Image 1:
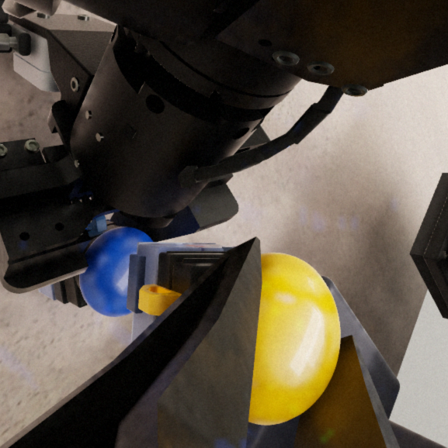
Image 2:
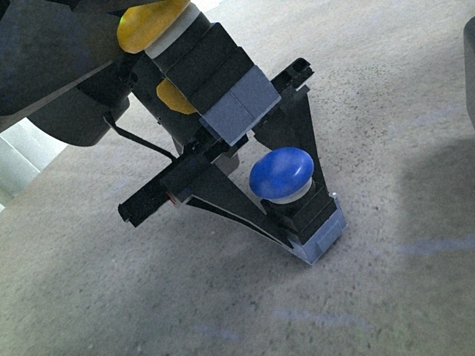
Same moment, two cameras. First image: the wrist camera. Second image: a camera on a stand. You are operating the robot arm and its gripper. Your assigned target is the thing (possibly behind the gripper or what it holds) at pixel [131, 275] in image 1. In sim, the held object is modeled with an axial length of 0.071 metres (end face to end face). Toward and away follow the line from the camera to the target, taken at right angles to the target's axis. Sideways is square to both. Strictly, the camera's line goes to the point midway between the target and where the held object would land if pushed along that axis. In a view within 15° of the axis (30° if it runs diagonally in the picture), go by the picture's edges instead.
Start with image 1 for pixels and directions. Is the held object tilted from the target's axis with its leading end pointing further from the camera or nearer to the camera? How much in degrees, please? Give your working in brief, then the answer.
Leading end at (171, 294)
50 mm back along its center line: (246, 323)
If it were straight, that would be at (272, 335)
The difference has a component of 25.1 px nearer to the camera
At about 2.29 px/mm, that's 25.1 / 2.29 = 11.0 mm
Its tail end leans asin(11.0 / 50) = 13° that way, so its leading end points further from the camera
Final answer: Further, 13 degrees
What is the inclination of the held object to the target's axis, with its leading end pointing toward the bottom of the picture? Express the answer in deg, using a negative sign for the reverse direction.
0
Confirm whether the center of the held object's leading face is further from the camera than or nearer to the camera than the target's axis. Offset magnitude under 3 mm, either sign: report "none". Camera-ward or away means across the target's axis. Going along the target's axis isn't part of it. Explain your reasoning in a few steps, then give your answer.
Image 1: leading end at (171, 294), target at (131, 275)
Image 2: leading end at (241, 116), target at (274, 162)
Let g be the gap along the axis, d the offset away from image 1's camera, and s the offset downward in image 1
s ≈ 1.0 mm
In image 1 it looks 16.8 mm out along the axis: 0.55 g + 0.83 d = 16.8
In image 2 it looks 29.6 mm out along the axis: 0.82 g - 0.09 d - 0.57 s = 29.6
Solving: g = 36.4 mm, d = -3.9 mm
Final answer: Nearer
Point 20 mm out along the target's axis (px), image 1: (156, 285)
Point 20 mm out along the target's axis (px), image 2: (260, 136)
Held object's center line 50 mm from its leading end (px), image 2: (173, 38)
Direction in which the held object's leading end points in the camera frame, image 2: [0.62, 0.61, 0.49]
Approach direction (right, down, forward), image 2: [0.44, 0.70, 0.56]
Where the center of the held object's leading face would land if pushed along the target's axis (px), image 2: (268, 165)
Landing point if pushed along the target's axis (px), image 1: (123, 274)
